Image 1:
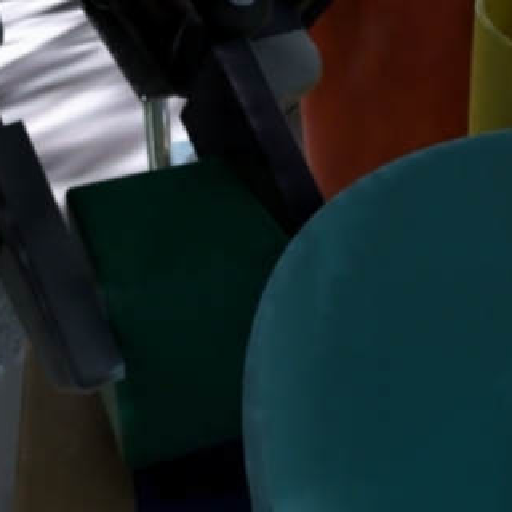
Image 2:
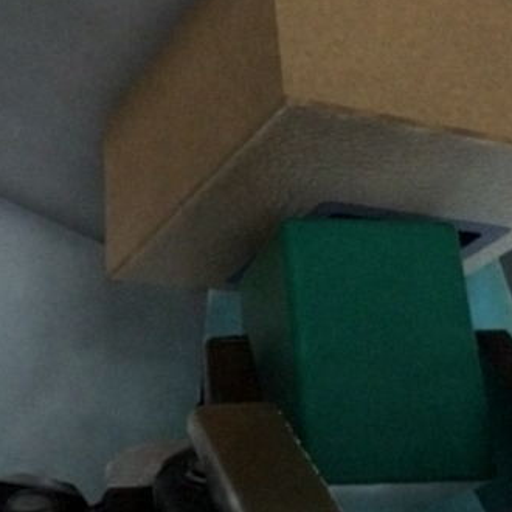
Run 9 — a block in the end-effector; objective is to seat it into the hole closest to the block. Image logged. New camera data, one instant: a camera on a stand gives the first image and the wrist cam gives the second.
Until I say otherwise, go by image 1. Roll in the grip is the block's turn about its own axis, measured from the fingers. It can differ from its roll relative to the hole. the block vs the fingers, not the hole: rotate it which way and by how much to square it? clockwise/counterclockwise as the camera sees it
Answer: counterclockwise, 10°

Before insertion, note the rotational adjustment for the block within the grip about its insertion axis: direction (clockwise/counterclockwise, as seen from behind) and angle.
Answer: Counterclockwise, 10°

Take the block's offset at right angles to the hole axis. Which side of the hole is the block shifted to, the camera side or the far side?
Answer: The far side, 4.6 mm.

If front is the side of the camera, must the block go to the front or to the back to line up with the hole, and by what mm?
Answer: To the front, 4.6 mm.

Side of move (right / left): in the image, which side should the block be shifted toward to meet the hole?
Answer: Right

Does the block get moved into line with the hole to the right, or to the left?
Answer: right

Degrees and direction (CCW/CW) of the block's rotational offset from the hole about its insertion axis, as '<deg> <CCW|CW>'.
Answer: 12 CCW

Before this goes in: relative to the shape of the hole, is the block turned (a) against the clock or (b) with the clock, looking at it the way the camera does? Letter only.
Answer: a

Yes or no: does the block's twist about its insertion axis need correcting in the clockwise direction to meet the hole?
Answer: Yes
